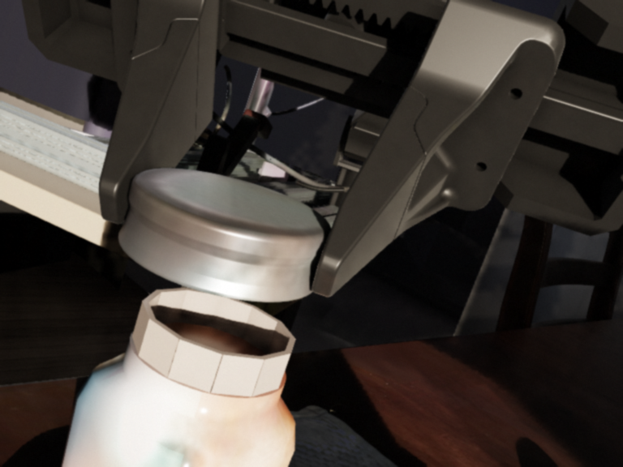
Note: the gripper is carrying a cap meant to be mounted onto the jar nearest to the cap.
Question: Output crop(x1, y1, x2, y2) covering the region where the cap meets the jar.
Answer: crop(20, 97, 390, 467)
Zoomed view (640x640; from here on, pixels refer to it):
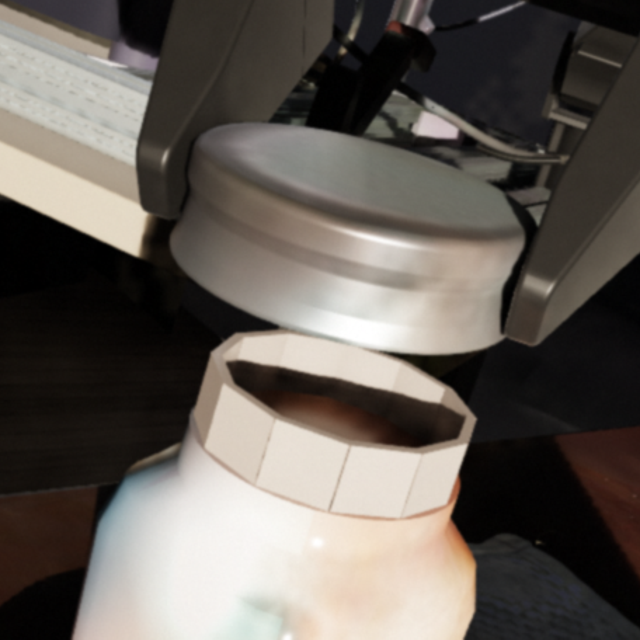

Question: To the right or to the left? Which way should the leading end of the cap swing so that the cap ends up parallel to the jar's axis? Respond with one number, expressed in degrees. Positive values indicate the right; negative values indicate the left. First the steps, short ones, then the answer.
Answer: Leading end at (346, 277)
10 mm back along its center line: (366, 200)
If it were straight, that would be at (370, 200)
The difference has a component of 3.5 px to the left
At about 8.45 px/mm, that's 3.5 / 8.45 = 0.4 mm
Its top leans asin(0.4 / 10) = 2° that way, so its leading end points to the right
Answer: -2

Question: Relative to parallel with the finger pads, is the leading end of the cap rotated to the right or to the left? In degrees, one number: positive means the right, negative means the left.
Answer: +1

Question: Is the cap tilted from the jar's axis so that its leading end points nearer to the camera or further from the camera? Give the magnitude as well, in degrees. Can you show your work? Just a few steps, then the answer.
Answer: If it were straight, the cap would be seen about 74° from end-on
It's seen about 71° from end-on
Its top leans 74 - 71 = 3° nearer to the camera, so its leading end points further from the camera
Answer: Further, 3°

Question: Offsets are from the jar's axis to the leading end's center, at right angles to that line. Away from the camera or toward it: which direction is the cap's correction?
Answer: Away from the camera.

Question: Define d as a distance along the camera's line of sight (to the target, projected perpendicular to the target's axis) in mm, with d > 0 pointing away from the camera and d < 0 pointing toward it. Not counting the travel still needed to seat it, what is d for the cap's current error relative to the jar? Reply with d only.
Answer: -8.7

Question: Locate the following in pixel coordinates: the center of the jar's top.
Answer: (347, 386)

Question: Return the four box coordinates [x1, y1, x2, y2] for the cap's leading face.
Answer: [169, 213, 512, 356]

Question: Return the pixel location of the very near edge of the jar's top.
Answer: (332, 440)

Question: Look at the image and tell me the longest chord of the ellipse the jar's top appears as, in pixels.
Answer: 271 px

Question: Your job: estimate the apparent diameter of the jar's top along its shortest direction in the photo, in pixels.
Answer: 99 px

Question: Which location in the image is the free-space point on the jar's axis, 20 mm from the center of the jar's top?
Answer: (392, 246)

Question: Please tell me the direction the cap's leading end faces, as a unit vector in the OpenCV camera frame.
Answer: [-0.28, 0.92, 0.26]

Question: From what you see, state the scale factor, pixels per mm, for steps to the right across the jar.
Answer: 7.6

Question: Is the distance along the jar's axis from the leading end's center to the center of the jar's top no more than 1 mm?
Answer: No

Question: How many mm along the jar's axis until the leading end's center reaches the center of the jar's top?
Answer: 16.7 mm

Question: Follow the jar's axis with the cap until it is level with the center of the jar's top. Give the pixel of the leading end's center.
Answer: (307, 400)

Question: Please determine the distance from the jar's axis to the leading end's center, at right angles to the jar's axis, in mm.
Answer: 9.7 mm
